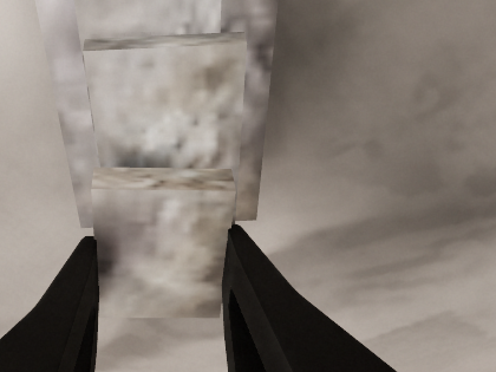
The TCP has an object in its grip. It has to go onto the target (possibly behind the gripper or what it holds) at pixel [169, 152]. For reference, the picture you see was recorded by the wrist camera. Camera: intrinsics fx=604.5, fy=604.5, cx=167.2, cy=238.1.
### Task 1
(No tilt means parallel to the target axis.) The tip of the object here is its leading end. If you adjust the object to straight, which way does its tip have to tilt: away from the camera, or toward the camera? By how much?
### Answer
Toward the camera, 7 degrees

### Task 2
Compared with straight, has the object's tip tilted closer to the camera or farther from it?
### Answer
Farther from the camera.

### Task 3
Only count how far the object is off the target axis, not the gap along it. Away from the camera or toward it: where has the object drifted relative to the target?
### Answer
Away from it

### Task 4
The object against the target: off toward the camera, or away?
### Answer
away

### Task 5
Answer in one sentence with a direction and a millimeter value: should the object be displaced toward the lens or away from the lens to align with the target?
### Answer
It should be displaced 17.5 mm toward the lens.

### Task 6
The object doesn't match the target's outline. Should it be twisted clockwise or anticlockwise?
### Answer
anticlockwise

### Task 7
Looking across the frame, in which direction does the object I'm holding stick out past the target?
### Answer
To the left.

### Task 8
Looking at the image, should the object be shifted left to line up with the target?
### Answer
No

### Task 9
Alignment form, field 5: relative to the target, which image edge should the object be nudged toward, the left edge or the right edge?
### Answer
Right edge
